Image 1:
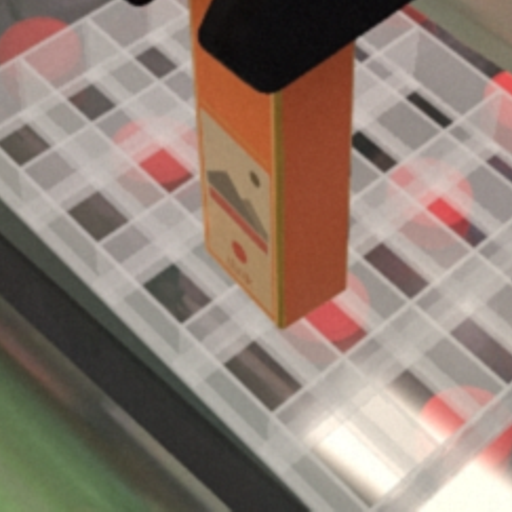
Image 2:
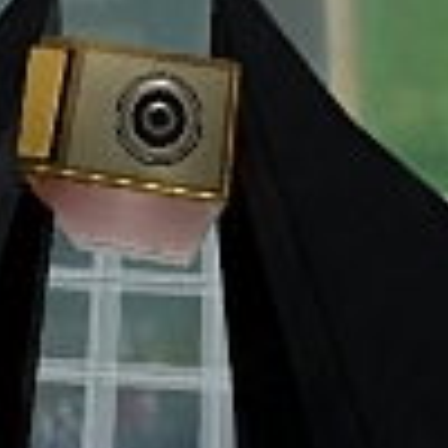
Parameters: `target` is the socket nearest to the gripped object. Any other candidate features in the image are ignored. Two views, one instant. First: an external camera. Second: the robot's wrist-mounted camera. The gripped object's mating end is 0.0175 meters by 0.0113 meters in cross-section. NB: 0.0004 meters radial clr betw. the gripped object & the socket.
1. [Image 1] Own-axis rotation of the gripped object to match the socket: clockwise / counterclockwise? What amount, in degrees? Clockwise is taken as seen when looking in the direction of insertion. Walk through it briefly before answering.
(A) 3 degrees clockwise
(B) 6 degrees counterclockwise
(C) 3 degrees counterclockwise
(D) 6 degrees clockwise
Across its lower end, its midline runs from [241, 291] to [308, 249]
Matched to the socket, that would run from [244, 293] to [305, 246]
So it's rolled about 6° clockwise
Answer: B

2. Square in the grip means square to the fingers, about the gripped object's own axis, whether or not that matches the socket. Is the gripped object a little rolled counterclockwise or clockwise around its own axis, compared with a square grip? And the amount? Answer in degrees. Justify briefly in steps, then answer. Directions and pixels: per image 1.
Across its lower end, its midline runs from [241, 291] to [308, 249]
Square in the fingers, that would run from [245, 294] to [305, 246]
So it's rolled about 8° clockwise
Answer: Clockwise, 8 degrees

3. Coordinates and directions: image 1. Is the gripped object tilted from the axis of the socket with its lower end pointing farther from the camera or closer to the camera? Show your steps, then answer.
If it were straight, the gripped object would be seen about 35° from end-on
It's seen about 38° from end-on
Its rear end leans 38 - 35 = 3° farther from the camera, so its lower end points closer to the camera
Answer: Closer

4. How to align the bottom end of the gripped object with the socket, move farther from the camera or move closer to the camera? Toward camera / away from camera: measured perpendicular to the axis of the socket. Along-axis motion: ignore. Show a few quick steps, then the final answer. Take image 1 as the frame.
Lower end at [275, 270], socket at [262, 341]
Gap along the axis ≈ 20.1 mm
Pushed straight in, it lands at [271, 351]
Its miss has a component of 9.6 px closer to the camera
Scale that way ≈ 6.01 px/mm
Offset = 9.6 / 6.01 = 1.6 mm
Answer: Farther

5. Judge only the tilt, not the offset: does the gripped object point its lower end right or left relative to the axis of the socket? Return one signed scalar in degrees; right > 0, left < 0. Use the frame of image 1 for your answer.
2

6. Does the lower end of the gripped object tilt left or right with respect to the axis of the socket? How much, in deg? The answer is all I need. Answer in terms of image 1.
Right, 2 degrees
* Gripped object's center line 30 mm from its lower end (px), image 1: [272, 114]
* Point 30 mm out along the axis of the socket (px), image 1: [267, 215]
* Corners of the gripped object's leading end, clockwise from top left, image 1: [203, 249], [270, 210], [349, 290], [281, 334]
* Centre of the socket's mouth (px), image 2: [158, 231]
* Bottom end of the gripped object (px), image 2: [137, 216]
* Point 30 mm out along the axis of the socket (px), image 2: [147, 210]
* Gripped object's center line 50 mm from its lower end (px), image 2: [134, 169]
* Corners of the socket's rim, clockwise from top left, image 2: [106, 188], [212, 191], [212, 277], [102, 273]
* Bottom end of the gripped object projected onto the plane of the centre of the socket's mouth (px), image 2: [146, 230]
